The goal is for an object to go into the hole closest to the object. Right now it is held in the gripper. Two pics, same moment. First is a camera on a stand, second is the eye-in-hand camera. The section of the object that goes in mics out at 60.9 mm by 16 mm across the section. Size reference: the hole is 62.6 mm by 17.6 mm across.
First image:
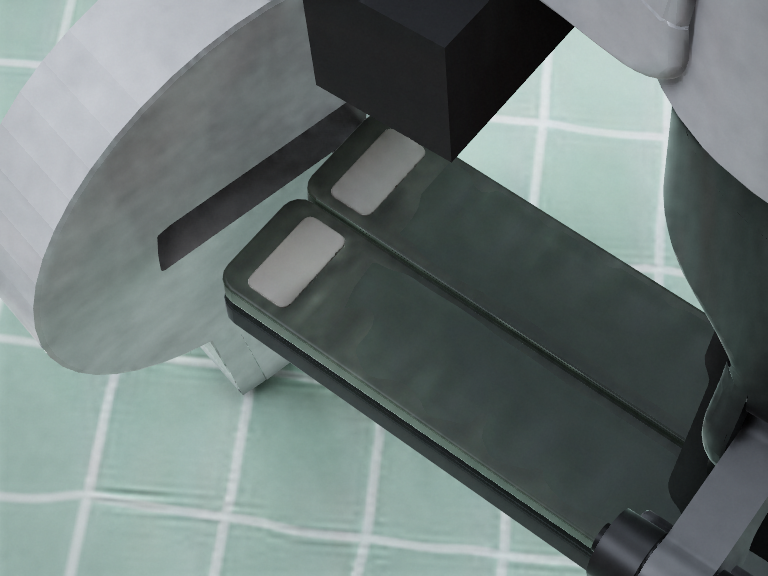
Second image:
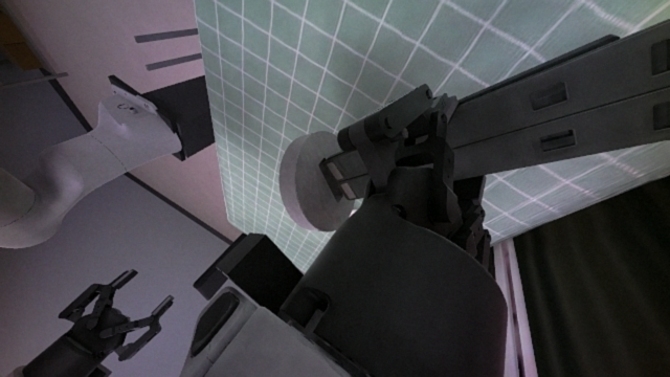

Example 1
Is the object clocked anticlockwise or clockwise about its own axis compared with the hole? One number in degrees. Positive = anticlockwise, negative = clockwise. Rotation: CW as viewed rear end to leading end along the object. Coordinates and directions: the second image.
-1
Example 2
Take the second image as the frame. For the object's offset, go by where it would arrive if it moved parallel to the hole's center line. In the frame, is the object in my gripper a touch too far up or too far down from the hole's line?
up
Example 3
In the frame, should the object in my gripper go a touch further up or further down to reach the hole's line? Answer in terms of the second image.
down
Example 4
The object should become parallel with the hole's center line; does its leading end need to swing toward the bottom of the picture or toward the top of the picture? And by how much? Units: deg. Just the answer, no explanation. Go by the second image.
up, 9 degrees
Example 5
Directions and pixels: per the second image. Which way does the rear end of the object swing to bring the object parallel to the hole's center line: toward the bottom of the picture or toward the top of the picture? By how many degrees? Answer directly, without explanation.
down, 9 degrees
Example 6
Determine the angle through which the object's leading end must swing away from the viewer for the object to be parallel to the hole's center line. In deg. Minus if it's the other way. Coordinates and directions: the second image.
-9
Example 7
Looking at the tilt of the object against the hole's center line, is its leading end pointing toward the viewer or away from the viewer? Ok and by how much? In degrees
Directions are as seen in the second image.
away, 9 degrees
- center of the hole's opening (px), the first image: (264, 179)
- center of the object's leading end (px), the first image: (298, 206)
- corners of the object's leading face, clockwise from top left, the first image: (373, 108), (373, 144), (221, 307), (216, 274)
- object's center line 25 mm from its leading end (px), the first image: (383, 262)
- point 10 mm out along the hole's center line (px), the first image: (291, 208)
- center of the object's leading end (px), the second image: (337, 179)
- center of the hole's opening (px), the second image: (331, 181)
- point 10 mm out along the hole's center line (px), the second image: (337, 180)
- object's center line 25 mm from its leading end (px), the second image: (352, 175)
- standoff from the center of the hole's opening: 10.5 mm
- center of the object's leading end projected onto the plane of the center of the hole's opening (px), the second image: (331, 180)
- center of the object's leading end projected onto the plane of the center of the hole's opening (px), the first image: (270, 176)
